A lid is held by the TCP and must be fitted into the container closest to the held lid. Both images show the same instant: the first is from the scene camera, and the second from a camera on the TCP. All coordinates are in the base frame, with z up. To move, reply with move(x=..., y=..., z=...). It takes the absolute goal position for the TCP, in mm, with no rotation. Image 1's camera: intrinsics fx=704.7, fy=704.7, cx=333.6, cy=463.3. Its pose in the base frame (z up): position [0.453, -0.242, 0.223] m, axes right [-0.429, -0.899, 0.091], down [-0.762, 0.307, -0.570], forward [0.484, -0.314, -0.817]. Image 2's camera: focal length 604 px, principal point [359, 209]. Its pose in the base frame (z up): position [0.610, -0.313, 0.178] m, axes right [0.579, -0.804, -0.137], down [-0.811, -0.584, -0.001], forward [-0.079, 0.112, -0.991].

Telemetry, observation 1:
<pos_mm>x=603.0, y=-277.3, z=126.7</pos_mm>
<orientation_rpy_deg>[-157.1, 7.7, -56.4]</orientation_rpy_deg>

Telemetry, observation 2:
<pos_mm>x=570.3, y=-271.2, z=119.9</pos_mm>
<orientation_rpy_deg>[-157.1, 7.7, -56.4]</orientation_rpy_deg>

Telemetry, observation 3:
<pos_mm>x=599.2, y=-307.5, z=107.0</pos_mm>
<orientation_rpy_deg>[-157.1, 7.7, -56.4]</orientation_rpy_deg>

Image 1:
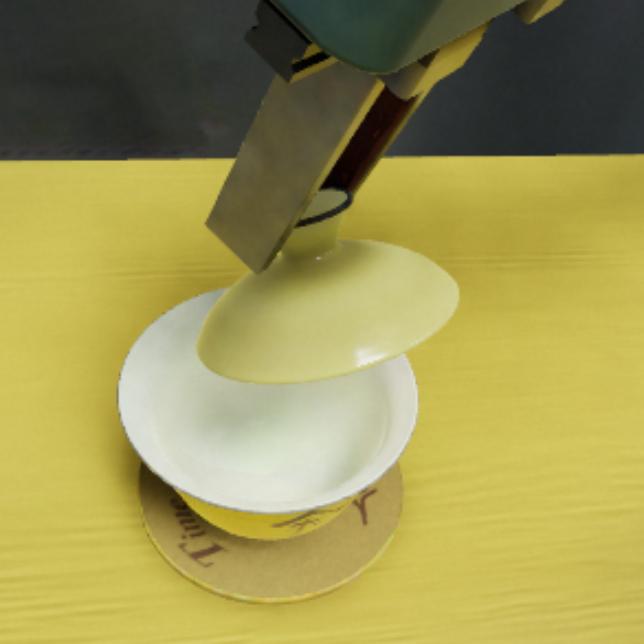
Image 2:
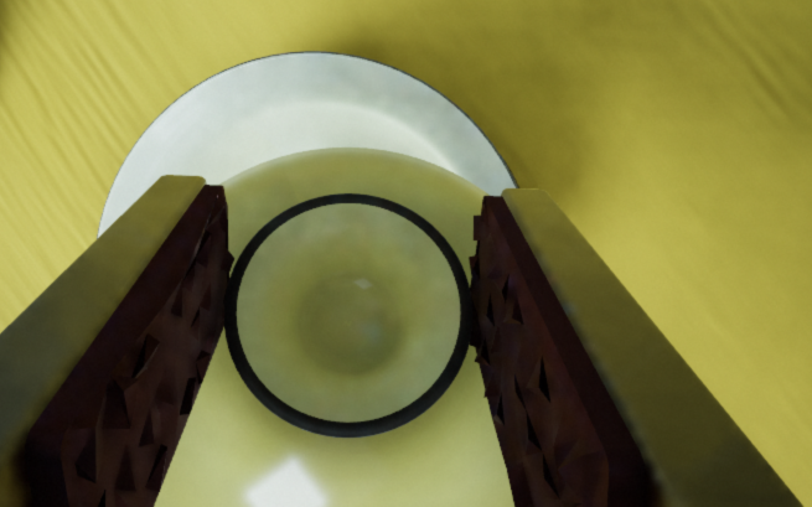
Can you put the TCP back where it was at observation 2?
move(x=570.3, y=-271.2, z=119.9)
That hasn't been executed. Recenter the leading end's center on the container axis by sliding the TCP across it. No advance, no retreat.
move(x=599.9, y=-291.7, z=107.0)
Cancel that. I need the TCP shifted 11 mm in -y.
move(x=599.2, y=-318.5, z=107.0)
